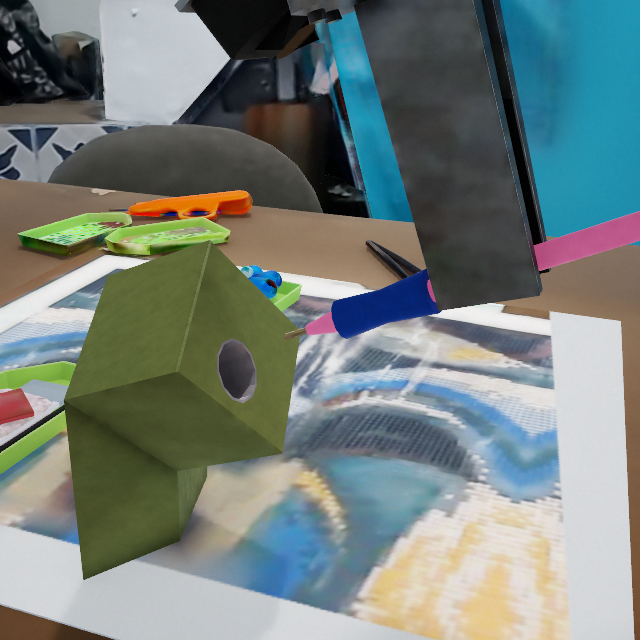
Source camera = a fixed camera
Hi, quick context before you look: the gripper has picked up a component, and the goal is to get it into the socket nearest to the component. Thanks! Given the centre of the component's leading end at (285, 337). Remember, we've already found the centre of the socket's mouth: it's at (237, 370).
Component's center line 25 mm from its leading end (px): (361, 313)
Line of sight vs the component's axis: 58°
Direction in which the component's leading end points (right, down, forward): [-0.83, 0.27, 0.49]
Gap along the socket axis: 13.4 mm
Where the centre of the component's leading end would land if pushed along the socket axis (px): (247, 346)
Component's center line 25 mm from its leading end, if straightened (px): (363, 317)
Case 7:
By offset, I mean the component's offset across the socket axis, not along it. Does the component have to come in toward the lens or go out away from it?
in
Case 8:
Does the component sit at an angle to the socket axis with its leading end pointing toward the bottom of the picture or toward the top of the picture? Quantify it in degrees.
Down, 3°
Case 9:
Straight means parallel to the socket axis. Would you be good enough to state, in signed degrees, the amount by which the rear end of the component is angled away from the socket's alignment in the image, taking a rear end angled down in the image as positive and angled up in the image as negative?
-3°
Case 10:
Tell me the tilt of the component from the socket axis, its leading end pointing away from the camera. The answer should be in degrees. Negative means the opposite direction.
1
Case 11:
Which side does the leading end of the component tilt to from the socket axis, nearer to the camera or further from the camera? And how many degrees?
Further, 1°
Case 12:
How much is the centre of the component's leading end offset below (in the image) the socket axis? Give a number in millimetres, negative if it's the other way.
-5.9
